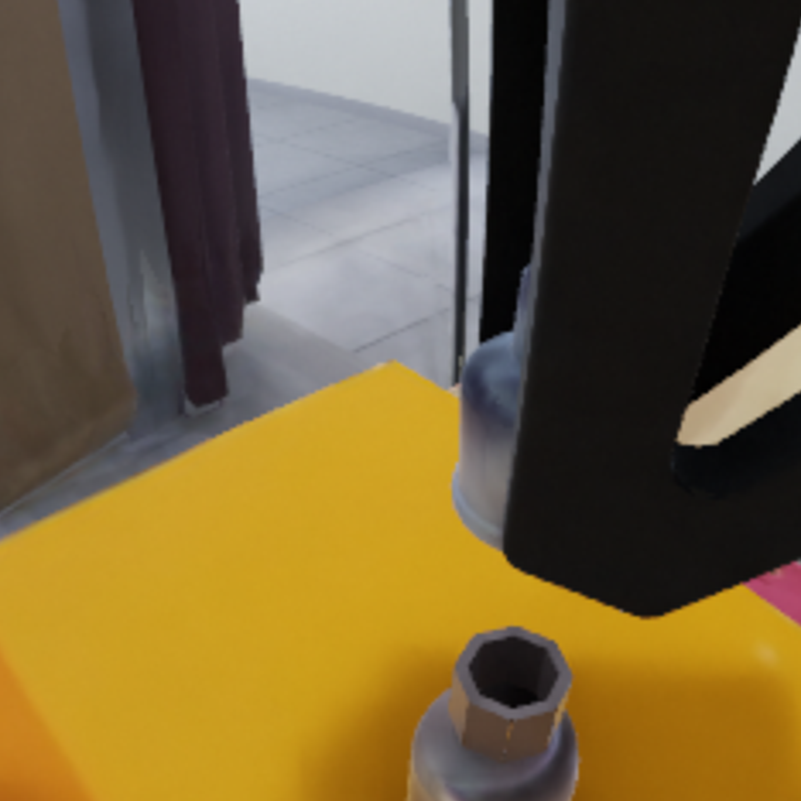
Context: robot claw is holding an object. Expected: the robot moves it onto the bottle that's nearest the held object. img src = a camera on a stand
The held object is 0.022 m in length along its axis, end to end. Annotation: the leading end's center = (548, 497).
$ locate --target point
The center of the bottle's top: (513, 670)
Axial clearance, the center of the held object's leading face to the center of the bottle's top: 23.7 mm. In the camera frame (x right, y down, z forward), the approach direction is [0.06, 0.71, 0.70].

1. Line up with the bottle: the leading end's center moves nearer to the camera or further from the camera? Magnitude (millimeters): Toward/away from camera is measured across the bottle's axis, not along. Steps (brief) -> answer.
Leading end at (548, 497), bottle at (513, 670)
Gap along the axis ≈ 23.7 mm
Pushed straight on, it lands at (516, 667)
Its miss has a component of 3.5 px further from the camera
Scale that way ≈ 7.31 px/mm
Offset = 3.5 / 7.31 = 0.5 mm
Final answer: nearer, 0.5 mm
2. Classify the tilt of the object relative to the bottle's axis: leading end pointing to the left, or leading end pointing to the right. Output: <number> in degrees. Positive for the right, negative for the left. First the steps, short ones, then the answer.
Leading end at (548, 497)
10 mm back along its center line: (557, 402)
If it were straight, that would be at (563, 401)
The difference has a component of 5.7 px to the left
At about 12.43 px/mm, that's 5.7 / 12.43 = 0.5 mm
Its tail end leans asin(0.5 / 10) = 3° that way, so its leading end points to the right
Final answer: 3
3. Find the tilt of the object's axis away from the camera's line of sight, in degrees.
50°
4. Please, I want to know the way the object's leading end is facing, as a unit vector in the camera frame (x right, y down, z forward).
[0.11, 0.71, 0.70]
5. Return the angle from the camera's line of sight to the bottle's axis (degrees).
39°
